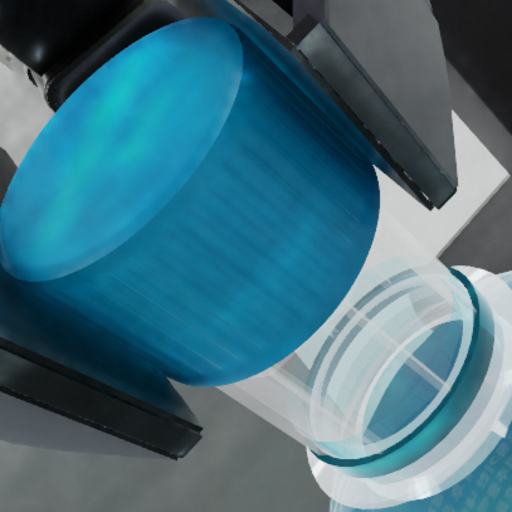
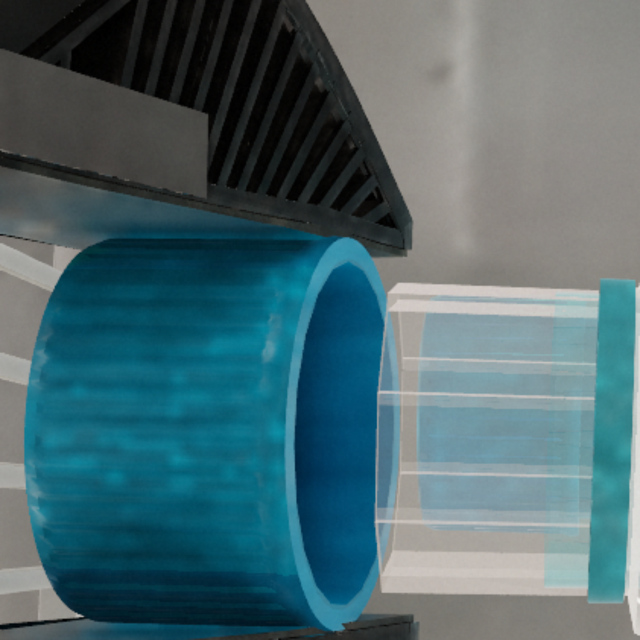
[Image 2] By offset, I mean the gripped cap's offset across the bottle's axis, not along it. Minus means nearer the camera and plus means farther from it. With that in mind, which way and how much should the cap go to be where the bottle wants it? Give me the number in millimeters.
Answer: +3.5 mm
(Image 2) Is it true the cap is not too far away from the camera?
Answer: Yes
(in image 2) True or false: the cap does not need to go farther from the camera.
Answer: False
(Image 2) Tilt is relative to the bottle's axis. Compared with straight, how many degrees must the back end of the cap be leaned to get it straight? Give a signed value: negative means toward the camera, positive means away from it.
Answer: -10°
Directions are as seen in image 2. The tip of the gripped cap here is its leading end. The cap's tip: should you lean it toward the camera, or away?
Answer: away
